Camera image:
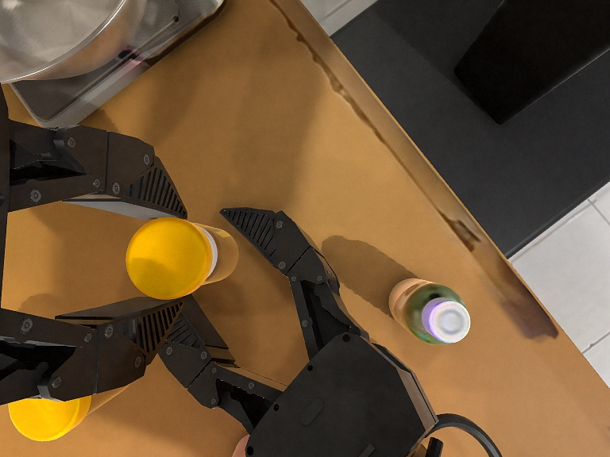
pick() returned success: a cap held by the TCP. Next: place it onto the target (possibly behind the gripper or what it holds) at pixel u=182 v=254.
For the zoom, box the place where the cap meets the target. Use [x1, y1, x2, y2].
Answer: [90, 190, 220, 320]
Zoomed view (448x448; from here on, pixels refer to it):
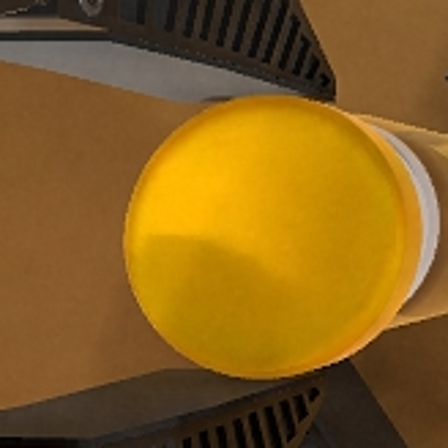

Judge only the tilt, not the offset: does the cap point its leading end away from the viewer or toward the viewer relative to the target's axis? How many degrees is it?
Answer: 2° away

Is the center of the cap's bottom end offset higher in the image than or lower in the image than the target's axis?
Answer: lower

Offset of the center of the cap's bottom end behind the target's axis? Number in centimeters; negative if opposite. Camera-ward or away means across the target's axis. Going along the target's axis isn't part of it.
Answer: 0.0

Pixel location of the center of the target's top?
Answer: [318, 224]

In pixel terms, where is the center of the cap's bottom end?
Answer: [290, 235]

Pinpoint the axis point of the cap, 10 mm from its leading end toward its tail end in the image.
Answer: [266, 235]

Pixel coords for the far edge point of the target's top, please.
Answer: [210, 226]

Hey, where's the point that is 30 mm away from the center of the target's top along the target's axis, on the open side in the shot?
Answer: [242, 224]

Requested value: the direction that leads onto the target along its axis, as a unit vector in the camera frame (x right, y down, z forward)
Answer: [0.04, 0.07, 1.00]

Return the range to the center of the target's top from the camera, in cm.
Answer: 22.8 cm

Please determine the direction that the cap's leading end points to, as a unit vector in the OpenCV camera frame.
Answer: [0.01, 0.09, 1.00]

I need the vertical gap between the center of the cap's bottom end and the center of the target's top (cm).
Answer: 1.3

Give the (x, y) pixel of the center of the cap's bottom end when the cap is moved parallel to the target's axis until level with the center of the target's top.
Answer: [321, 234]

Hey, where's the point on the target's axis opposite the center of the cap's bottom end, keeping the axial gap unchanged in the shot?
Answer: [288, 224]

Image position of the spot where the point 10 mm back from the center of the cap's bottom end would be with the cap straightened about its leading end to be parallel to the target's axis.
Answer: [264, 236]

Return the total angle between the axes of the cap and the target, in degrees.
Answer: 2
